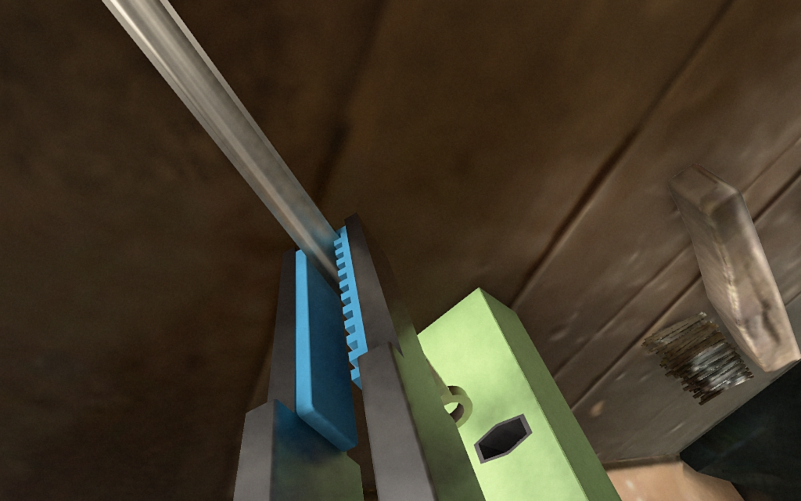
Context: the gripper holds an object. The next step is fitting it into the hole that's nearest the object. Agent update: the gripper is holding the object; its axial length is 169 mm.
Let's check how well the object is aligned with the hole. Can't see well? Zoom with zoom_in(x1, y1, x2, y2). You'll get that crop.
zoom_in(440, 380, 560, 500)
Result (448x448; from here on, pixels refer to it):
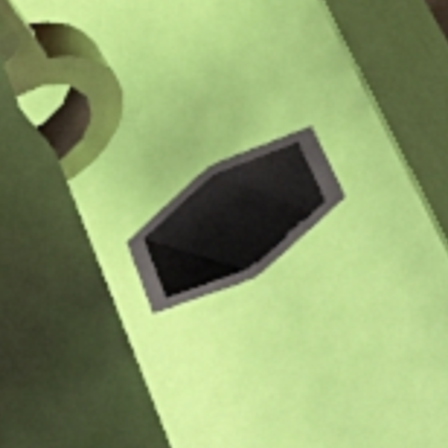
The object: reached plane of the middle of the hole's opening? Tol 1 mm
No
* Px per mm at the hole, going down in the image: 11.0
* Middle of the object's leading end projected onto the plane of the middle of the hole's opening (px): (165, 192)
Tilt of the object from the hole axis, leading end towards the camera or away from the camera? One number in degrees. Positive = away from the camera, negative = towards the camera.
+5
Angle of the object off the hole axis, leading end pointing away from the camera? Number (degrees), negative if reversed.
+5
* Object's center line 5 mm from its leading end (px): (43, 130)
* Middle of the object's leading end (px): (64, 158)
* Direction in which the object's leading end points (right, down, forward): [0.46, 0.72, 0.53]
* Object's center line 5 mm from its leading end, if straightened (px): (32, 148)
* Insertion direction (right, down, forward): [0.66, 0.44, 0.61]
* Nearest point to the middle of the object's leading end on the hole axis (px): (132, 187)
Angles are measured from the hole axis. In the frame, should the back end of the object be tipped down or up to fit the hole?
down
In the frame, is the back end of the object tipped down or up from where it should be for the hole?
up
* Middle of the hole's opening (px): (231, 220)
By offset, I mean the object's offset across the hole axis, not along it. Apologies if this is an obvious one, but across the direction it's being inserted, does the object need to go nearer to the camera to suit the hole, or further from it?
nearer
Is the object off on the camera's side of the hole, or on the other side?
the other side
